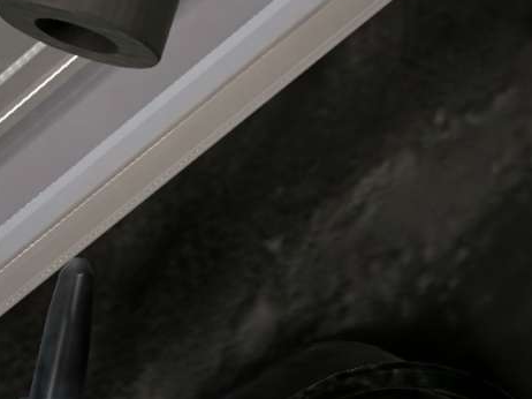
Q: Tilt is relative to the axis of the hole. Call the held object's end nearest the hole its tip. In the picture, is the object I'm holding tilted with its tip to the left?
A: Yes
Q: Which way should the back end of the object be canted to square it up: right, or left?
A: It should be canted left.
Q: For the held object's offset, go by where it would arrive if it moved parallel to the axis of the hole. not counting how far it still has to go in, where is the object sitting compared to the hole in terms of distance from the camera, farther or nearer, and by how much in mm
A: farther, 7 mm
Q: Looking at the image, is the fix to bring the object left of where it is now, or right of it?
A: The fix is to bring it left.
